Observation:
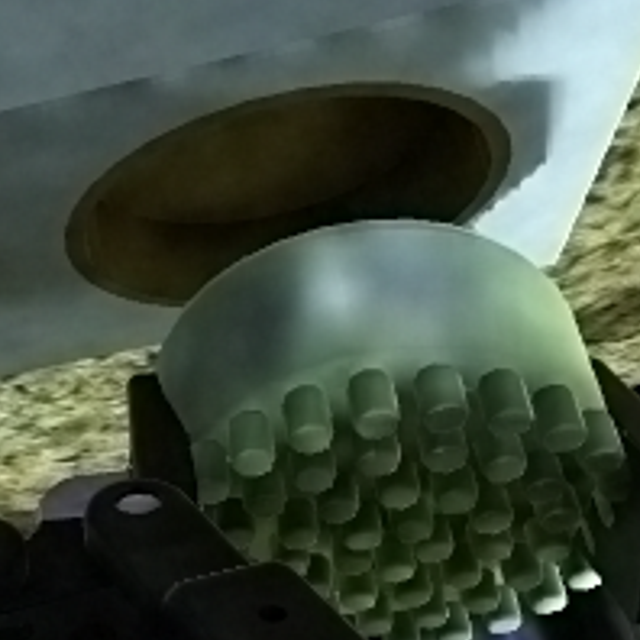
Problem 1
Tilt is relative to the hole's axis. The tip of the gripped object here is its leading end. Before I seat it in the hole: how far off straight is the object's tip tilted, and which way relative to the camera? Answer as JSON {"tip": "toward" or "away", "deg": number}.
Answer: {"tip": "away", "deg": 20}
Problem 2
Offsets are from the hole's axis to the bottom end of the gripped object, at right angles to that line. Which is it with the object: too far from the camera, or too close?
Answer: Too far from the camera, 5.8 mm.
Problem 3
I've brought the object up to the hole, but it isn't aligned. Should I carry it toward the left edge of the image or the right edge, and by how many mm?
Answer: The left edge, 5.4 mm
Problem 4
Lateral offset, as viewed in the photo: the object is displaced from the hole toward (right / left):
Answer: Right
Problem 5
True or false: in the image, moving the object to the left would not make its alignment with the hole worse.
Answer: True
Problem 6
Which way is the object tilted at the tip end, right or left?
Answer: Right
